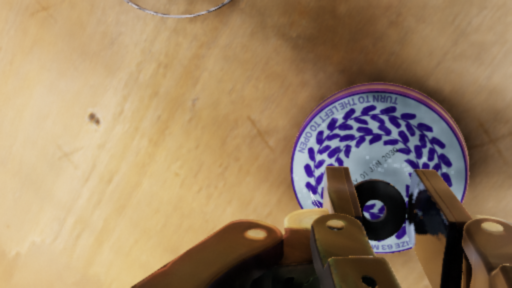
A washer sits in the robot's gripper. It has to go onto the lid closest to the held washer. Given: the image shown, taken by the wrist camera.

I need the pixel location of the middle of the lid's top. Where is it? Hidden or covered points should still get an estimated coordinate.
(375, 173)
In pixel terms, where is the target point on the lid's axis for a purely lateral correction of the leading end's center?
(370, 209)
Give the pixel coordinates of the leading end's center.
(373, 208)
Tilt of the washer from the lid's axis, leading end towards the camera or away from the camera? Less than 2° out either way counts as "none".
Away
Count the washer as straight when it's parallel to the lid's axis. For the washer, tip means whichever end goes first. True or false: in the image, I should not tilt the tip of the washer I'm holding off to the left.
True
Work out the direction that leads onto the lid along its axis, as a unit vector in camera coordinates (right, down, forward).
[0.24, -0.28, 0.93]
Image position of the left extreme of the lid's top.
(307, 165)
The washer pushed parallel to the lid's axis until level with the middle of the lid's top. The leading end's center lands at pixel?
(377, 172)
